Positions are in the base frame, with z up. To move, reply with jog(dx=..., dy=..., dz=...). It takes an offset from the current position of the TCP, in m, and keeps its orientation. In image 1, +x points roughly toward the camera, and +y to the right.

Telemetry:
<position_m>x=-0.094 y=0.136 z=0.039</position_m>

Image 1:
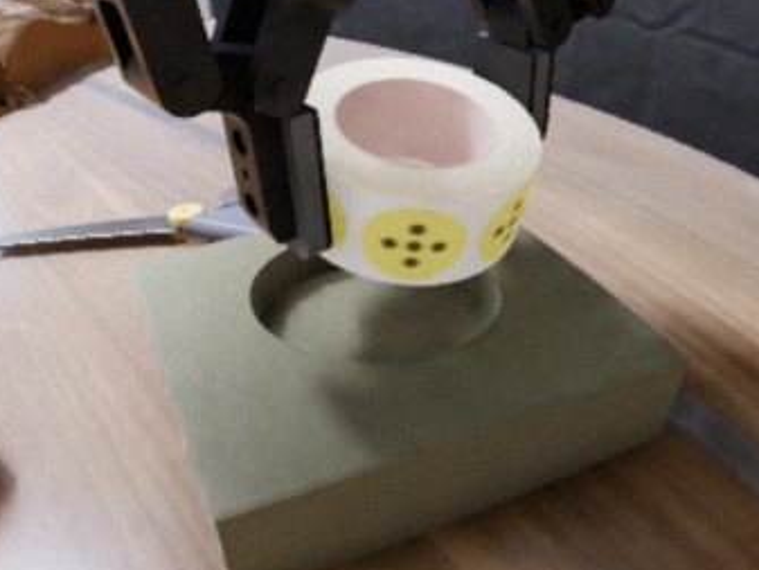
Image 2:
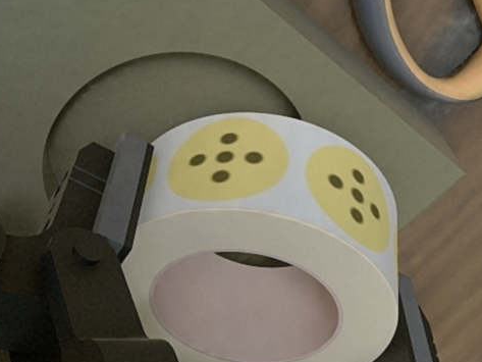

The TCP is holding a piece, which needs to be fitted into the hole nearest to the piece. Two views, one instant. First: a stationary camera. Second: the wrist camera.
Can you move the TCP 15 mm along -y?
jog(dx=0.000, dy=-0.015, dz=0.000)
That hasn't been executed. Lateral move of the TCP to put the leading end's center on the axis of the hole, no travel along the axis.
jog(dx=0.015, dy=-0.009, dz=0.000)
